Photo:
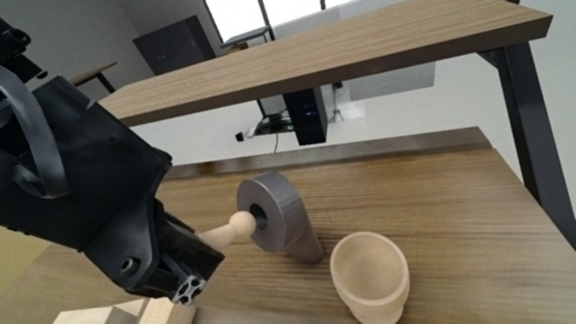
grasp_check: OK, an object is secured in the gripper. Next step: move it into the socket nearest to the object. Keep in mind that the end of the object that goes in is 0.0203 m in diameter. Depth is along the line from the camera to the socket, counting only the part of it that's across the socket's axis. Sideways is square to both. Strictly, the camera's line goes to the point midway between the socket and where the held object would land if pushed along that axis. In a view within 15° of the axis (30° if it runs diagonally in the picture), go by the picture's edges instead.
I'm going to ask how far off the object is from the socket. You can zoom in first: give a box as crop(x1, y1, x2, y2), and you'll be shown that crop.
crop(200, 160, 300, 260)
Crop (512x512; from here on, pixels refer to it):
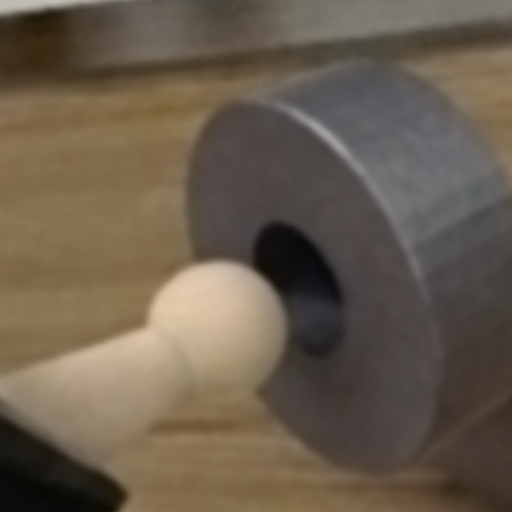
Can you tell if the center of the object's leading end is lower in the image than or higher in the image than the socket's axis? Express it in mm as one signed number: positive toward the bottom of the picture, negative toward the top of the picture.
-0.6
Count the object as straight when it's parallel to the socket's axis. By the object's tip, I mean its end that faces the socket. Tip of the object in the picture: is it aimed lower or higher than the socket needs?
higher
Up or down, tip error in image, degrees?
Up 3°
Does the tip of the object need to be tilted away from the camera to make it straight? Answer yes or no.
no
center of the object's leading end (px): (268, 301)
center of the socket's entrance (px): (297, 290)
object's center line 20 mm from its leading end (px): (162, 363)
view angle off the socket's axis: 60 degrees
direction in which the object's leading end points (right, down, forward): [0.63, -0.26, 0.73]
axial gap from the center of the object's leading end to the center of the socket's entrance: 5.6 mm
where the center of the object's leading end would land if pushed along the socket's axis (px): (296, 286)
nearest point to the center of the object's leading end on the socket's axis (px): (269, 305)
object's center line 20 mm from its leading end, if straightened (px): (154, 359)
